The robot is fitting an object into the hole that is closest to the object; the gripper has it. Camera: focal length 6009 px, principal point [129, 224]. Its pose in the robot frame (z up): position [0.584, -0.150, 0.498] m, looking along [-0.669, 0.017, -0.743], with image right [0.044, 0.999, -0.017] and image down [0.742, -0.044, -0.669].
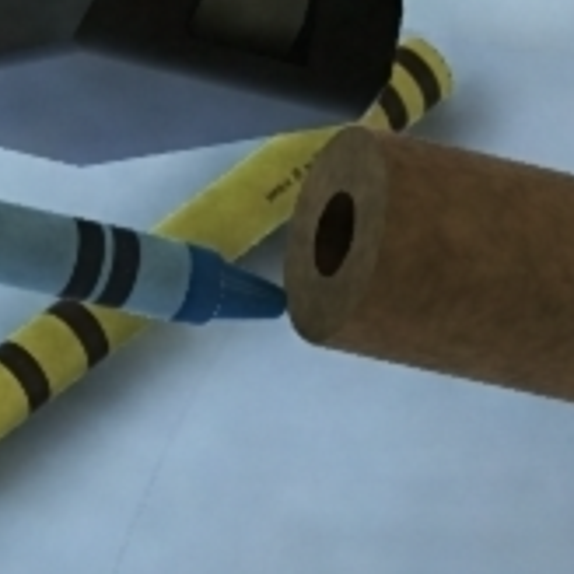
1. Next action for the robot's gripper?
Shift the object 8 mm up in the image and 2 mm towards the camera. Then guide it straight in.
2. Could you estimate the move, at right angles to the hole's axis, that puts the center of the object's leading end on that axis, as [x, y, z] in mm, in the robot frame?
[-4.6, 2.7, 6.1]
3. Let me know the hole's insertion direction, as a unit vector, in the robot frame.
[-0.07, 0.90, -0.44]
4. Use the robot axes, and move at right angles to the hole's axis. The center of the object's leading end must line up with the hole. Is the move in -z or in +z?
+z
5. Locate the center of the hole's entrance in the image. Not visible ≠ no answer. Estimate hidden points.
[334, 233]
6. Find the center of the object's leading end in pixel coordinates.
[285, 304]
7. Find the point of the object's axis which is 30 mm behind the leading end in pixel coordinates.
[12, 245]
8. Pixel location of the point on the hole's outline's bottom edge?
[324, 277]
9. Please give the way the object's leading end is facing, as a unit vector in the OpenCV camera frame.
[0.90, 0.20, 0.40]
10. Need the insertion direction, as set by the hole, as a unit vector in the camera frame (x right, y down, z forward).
[0.90, 0.20, 0.39]
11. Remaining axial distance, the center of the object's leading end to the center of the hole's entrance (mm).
3 mm
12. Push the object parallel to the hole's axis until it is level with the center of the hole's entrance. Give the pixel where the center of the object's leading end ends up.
[310, 310]
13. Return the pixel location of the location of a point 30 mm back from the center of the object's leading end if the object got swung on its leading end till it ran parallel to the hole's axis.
[11, 243]
